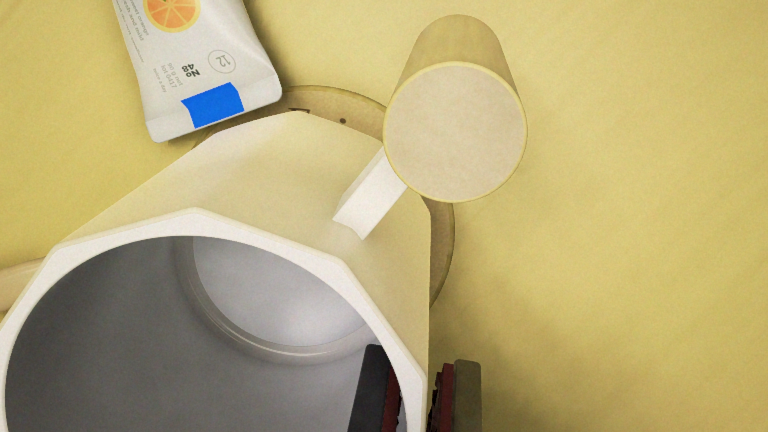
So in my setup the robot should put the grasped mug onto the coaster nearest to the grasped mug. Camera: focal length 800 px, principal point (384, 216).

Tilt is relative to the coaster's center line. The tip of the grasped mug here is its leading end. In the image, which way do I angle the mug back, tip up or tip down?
Tip down
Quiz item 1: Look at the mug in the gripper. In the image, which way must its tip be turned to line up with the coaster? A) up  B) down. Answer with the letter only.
B
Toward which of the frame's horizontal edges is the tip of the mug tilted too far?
Toward the top edge
